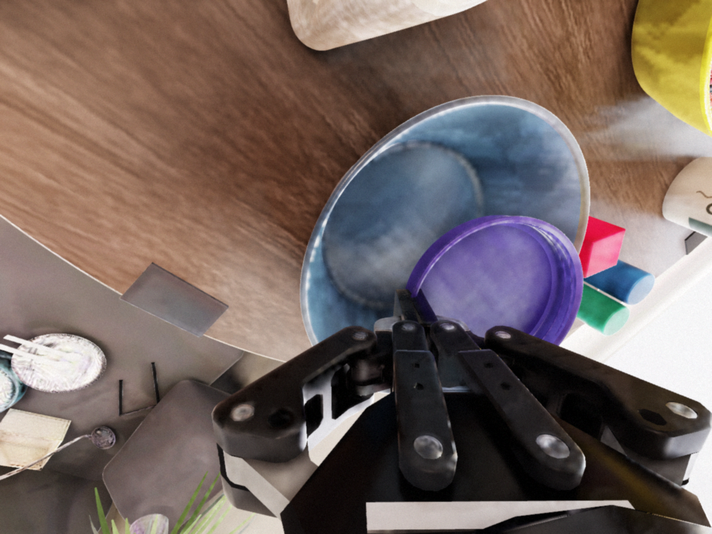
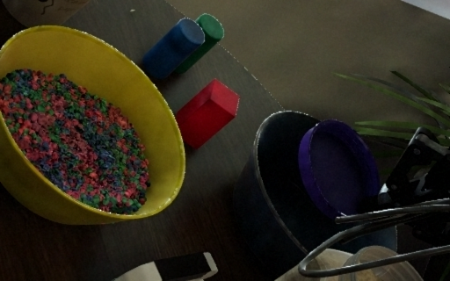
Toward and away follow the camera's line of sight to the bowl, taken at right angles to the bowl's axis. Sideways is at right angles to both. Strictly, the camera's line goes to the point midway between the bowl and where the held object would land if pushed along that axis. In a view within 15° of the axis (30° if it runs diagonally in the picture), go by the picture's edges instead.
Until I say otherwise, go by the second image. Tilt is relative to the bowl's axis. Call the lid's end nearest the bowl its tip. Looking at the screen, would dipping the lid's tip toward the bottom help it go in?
Yes
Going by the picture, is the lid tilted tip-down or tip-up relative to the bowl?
tip-up
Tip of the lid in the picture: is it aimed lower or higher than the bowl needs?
higher
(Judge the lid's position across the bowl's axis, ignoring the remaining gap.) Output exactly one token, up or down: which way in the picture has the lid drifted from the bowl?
up
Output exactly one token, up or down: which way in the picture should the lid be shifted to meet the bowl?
down
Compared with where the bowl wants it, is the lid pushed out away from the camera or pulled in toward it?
Pushed out
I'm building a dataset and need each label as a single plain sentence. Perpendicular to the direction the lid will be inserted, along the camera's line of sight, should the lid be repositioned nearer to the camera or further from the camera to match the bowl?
It should be repositioned nearer to the camera.
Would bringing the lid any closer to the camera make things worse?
No
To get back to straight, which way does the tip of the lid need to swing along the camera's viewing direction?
Toward the camera
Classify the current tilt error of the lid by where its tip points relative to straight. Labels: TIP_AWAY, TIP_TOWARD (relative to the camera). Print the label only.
TIP_AWAY
